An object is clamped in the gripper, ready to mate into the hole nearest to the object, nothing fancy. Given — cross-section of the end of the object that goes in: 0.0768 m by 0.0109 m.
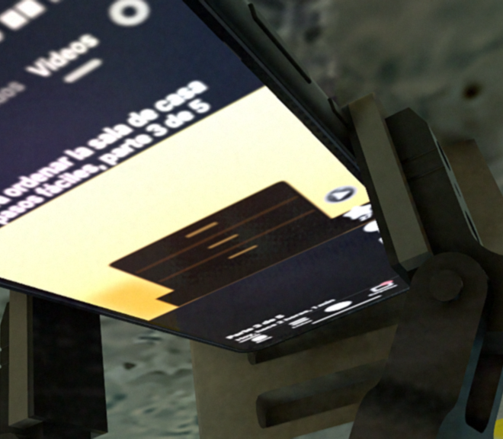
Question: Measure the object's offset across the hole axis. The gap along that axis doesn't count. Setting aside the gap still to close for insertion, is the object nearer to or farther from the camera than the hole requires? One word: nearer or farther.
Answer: farther

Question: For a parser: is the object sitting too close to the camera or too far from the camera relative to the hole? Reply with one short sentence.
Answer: It is too far from the camera.

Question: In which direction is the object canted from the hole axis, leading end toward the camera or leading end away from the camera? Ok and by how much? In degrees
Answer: 12.7° away

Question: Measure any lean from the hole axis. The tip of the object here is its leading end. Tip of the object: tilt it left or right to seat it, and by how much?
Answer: Left by 15.5°

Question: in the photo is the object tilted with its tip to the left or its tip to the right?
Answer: right
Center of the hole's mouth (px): (357, 319)
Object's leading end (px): (345, 301)
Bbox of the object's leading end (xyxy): [257, 252, 441, 349]
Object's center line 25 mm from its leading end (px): (314, 284)
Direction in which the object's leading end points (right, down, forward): [0.43, 0.30, 0.85]
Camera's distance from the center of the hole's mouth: 23.5 cm
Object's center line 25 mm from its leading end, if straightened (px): (330, 259)
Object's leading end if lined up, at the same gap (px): (351, 302)
